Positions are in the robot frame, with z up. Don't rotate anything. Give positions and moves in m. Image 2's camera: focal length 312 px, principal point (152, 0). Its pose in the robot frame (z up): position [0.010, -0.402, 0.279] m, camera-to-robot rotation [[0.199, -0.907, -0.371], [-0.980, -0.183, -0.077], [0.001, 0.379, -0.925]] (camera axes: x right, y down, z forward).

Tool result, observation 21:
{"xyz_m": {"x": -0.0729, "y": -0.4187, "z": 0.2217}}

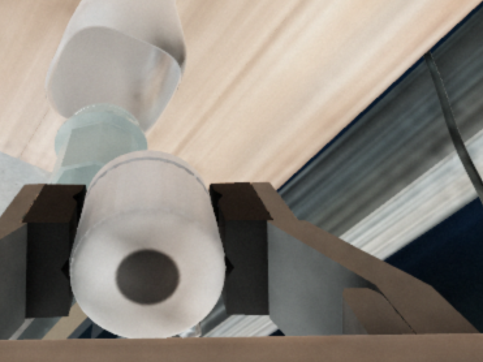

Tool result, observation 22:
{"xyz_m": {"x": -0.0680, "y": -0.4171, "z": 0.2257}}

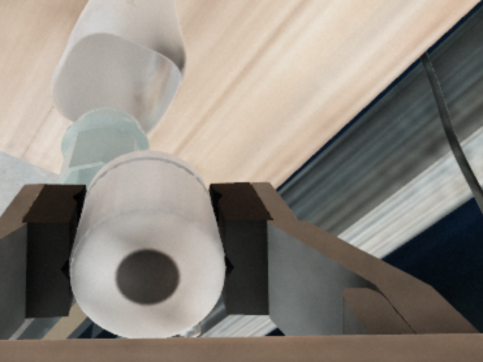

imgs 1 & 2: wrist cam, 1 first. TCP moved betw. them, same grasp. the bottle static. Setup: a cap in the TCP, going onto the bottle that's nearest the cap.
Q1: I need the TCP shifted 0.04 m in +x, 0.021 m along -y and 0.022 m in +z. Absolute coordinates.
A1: {"x": -0.0280, "y": -0.4381, "z": 0.2477}
